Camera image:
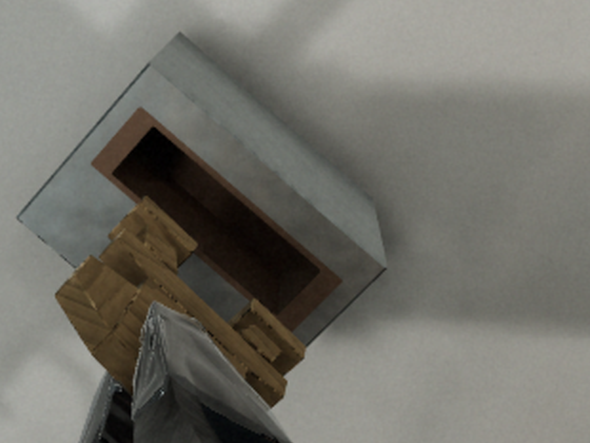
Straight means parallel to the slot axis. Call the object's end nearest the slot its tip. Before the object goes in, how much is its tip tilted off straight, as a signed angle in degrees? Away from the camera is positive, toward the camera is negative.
-3°
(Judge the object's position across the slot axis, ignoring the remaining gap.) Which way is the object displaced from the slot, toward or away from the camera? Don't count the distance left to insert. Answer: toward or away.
away
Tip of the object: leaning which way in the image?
Right
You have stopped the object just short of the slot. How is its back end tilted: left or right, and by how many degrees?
Left, 5°
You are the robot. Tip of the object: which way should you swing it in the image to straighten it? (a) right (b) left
b
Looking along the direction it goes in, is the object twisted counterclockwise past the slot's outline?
No.
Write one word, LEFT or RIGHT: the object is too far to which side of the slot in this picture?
RIGHT
